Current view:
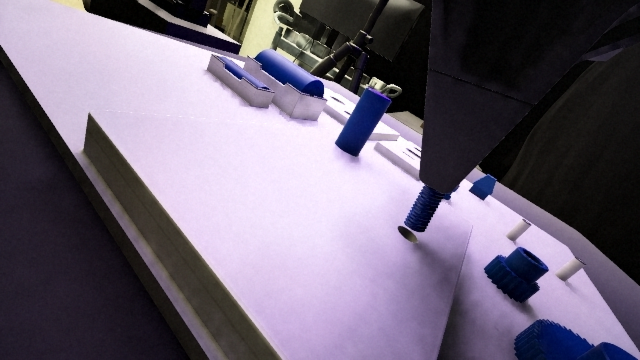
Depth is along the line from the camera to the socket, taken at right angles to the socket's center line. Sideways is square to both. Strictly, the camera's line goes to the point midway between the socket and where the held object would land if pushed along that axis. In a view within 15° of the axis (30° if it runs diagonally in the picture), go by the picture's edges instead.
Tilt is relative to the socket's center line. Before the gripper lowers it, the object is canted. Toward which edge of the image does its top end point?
Left
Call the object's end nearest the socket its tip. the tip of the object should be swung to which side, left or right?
left
